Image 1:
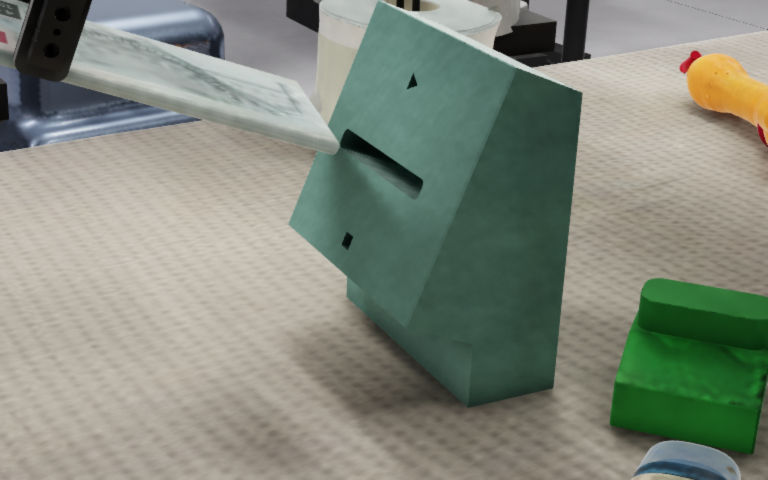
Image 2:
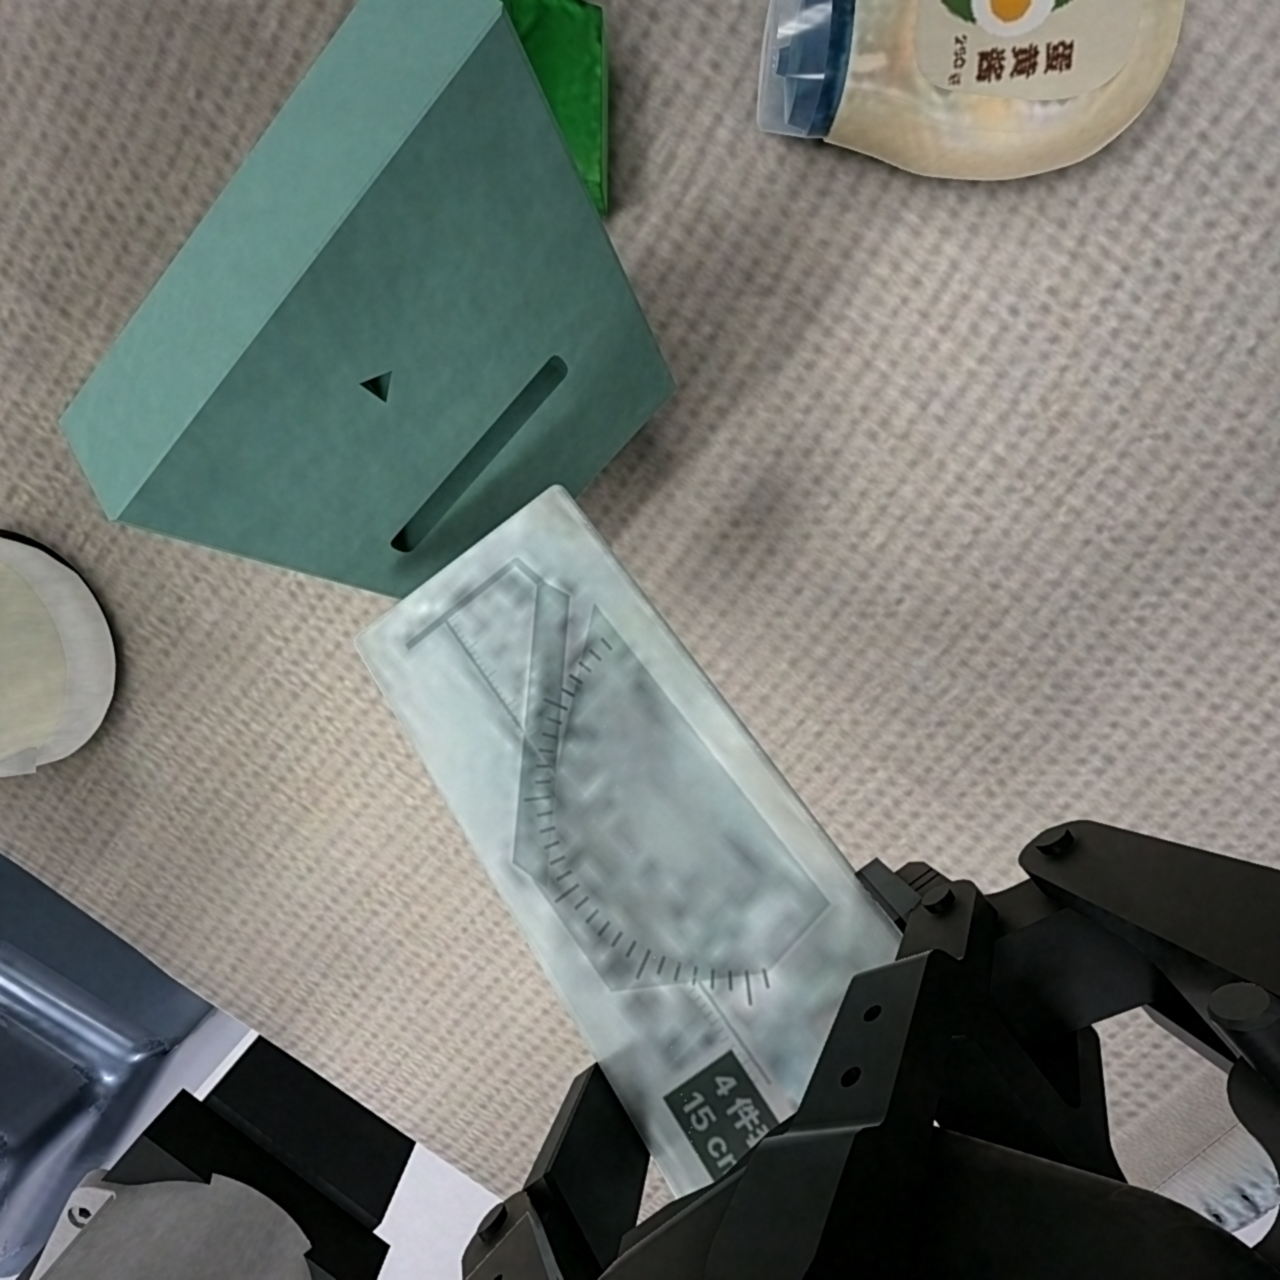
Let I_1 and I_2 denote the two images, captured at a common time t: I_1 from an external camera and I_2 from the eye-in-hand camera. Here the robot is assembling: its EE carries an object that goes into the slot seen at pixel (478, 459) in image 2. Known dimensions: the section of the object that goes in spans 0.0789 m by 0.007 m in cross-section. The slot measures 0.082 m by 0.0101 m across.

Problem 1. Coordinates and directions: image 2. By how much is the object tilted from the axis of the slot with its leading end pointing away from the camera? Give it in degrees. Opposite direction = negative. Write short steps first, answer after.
Leading end at (456, 562)
50 mm back along its center line: (543, 696)
If it were straight, that would be at (554, 682)
The difference has a component of 5.0 px further from the camera
At about 1.35 px/mm, that's 5.0 / 1.35 = 3.7 mm
Its rear end leans asin(3.7 / 50) = 4° that way, so its leading end points nearer to the camera
So: -4
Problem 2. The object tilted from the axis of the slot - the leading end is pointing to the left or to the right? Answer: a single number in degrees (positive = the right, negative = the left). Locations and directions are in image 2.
6
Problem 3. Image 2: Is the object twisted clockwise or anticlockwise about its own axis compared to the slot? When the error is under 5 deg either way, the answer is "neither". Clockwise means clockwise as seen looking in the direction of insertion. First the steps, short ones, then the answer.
Across its leading end, its midline runs from (356, 639) to (559, 484)
Matched to the slot, that would run from (369, 641) to (552, 475)
So it's rolled about 8° clockwise
So: clockwise
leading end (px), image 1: (316, 117)
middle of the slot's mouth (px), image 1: (379, 162)
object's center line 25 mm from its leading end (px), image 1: (269, 103)
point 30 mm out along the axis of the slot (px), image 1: (327, 146)
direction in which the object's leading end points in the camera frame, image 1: [0.87, 0.21, 0.45]
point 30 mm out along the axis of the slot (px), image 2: (531, 517)
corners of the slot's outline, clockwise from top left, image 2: (556, 351), (570, 370), (409, 554), (386, 546)
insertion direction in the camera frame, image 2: [-0.64, -0.70, 0.32]
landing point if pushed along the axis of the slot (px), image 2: (411, 506)
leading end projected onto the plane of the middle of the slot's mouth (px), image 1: (362, 131)
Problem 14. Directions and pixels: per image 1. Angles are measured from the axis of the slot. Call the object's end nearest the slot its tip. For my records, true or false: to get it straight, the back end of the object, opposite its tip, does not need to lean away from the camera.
True
